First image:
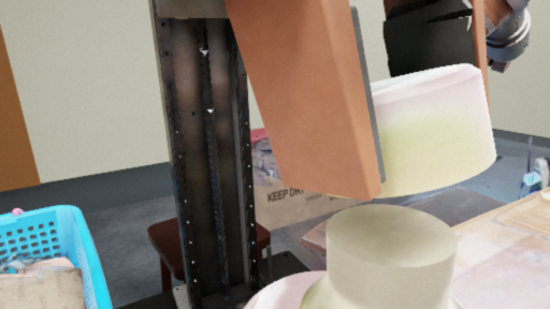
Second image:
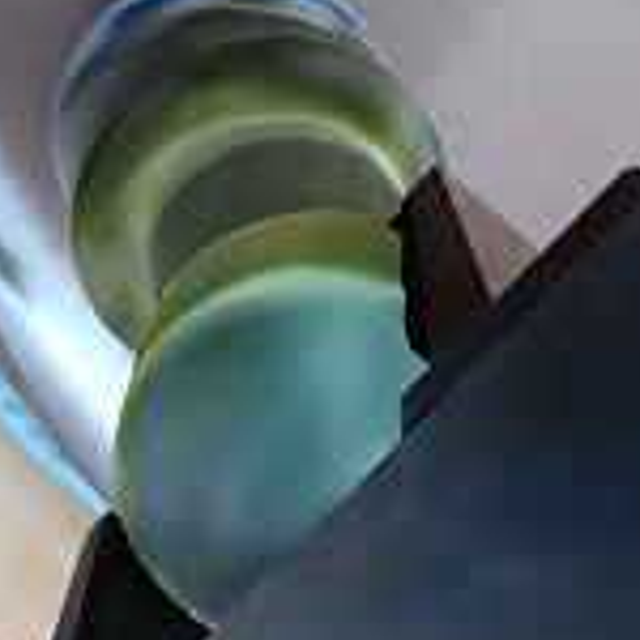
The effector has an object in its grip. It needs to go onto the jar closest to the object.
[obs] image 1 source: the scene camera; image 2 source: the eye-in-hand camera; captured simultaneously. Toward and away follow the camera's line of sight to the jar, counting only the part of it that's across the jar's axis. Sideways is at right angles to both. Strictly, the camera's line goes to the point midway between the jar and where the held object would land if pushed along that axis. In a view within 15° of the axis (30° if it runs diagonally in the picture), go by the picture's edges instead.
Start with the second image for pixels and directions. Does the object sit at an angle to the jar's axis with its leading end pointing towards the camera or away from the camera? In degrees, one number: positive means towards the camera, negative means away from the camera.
-8.3
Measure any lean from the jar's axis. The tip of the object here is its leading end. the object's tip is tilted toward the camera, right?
no
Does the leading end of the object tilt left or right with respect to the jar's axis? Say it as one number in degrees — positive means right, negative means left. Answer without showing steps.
+12.0
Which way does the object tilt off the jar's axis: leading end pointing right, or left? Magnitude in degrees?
right, 12.0°
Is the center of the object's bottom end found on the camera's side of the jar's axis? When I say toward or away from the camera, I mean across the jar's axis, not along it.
no
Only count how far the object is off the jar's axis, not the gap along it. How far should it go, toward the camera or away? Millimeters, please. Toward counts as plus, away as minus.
+2 mm
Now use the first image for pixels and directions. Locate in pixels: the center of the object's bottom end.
(395, 164)
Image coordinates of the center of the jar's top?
(388, 230)
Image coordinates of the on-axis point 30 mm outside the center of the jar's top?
(395, 136)
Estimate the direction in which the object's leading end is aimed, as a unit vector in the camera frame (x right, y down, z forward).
[0.27, 0.94, 0.19]
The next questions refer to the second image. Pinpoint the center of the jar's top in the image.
(302, 306)
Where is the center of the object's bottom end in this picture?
(337, 397)
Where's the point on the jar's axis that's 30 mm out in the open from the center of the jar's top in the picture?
(351, 415)
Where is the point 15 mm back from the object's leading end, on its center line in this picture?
(331, 454)
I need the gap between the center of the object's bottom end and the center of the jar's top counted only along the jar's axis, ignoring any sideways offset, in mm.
22 mm
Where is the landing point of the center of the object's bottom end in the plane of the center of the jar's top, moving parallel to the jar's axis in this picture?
(303, 319)
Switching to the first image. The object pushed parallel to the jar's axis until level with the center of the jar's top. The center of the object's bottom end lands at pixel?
(390, 233)
